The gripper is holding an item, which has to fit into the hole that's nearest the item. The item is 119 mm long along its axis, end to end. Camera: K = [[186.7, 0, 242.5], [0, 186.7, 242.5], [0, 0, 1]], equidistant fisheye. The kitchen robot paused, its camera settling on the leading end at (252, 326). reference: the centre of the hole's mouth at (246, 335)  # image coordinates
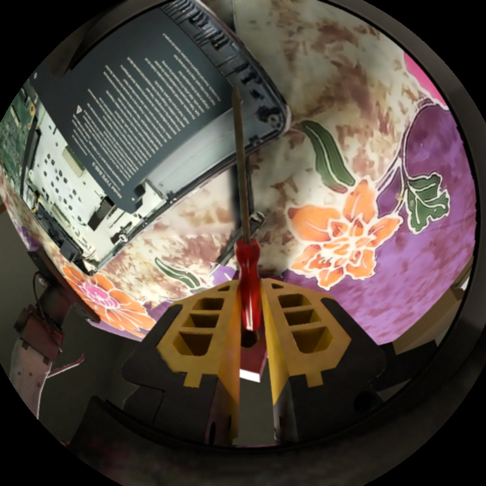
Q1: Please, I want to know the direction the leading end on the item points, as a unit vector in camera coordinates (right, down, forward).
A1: [0.07, 0.87, 0.49]
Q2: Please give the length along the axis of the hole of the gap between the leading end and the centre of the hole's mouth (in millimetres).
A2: 8.3
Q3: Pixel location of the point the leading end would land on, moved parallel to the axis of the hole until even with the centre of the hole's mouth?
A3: (252, 332)
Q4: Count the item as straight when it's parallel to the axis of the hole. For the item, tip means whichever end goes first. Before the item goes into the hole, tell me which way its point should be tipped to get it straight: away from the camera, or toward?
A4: Away
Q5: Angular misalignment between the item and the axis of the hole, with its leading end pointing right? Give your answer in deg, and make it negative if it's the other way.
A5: -2
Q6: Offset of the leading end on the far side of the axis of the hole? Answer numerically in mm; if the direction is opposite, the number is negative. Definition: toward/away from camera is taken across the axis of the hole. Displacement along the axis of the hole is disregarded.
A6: +2.1
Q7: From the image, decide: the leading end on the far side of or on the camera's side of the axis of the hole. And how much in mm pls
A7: 2.1 mm to the far side
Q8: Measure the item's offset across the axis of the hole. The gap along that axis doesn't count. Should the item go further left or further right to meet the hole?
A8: left
